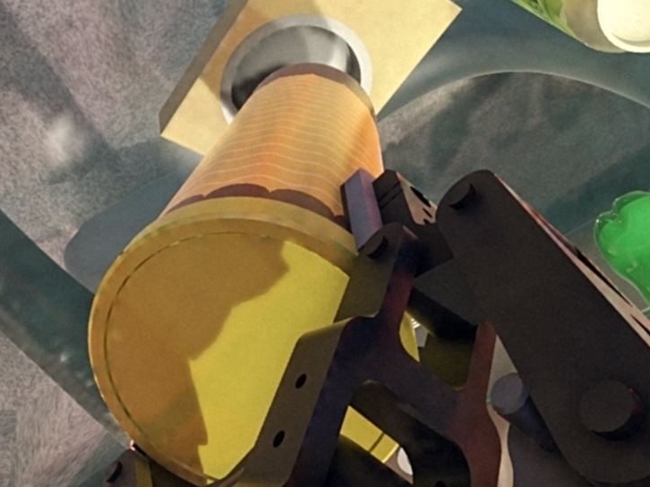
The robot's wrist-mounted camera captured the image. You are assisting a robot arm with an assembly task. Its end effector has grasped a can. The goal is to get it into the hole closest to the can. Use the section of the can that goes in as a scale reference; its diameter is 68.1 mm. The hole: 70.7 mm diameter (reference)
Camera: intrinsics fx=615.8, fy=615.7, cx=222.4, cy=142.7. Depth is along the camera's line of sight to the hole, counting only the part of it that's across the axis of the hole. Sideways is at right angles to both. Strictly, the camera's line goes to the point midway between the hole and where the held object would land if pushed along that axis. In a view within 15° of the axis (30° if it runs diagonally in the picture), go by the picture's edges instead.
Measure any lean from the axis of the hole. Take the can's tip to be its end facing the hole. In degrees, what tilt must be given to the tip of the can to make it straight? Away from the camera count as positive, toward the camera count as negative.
-21.9°
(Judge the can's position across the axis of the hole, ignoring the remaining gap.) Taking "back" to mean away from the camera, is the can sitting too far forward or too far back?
too far back
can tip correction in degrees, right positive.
-9.8
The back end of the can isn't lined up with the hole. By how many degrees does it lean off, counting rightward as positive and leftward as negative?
-9.8°
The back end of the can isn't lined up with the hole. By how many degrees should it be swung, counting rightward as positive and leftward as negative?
+9.8°
